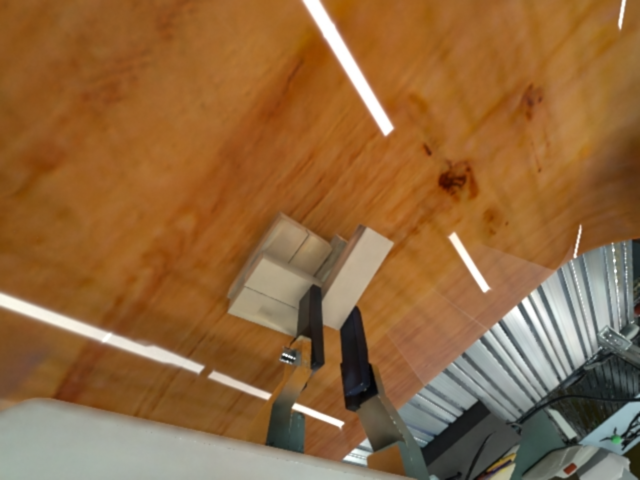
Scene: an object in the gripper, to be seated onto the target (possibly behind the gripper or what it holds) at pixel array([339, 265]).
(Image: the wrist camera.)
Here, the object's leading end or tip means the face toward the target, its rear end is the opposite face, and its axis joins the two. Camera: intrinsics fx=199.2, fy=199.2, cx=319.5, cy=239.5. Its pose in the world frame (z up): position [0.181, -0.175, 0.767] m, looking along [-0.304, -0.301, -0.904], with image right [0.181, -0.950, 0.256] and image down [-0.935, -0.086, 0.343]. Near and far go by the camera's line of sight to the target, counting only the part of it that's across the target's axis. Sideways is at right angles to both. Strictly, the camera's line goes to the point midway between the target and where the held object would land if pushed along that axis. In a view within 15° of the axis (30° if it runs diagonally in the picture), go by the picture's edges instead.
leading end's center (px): [345, 273]
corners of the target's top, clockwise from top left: [341, 238], [363, 252], [336, 288], [314, 278]
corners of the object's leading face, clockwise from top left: [358, 223], [384, 238], [334, 318], [308, 307]
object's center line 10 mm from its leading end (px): [350, 278]
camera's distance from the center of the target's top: 17.0 cm
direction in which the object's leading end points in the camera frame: [-0.18, -0.24, 0.95]
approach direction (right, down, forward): [-0.26, -0.34, 0.90]
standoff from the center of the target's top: 17.3 mm
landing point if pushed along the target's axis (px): [338, 263]
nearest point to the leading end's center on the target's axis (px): [346, 275]
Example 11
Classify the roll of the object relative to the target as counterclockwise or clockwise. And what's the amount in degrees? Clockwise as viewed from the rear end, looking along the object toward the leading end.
3 degrees counterclockwise
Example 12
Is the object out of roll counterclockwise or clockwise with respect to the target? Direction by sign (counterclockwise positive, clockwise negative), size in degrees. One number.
3
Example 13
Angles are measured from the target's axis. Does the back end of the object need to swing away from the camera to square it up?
Yes
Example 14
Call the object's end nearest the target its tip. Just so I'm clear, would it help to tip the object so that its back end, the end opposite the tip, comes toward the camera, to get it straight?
No
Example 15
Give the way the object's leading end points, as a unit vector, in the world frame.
[-0.10, -0.10, -0.99]
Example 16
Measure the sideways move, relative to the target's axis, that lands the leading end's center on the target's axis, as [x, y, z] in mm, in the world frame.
[-1.7, -1.4, 0.0]
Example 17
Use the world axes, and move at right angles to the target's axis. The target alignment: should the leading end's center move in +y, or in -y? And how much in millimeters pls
1.4 mm -y
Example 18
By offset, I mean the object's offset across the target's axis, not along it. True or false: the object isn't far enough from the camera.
True
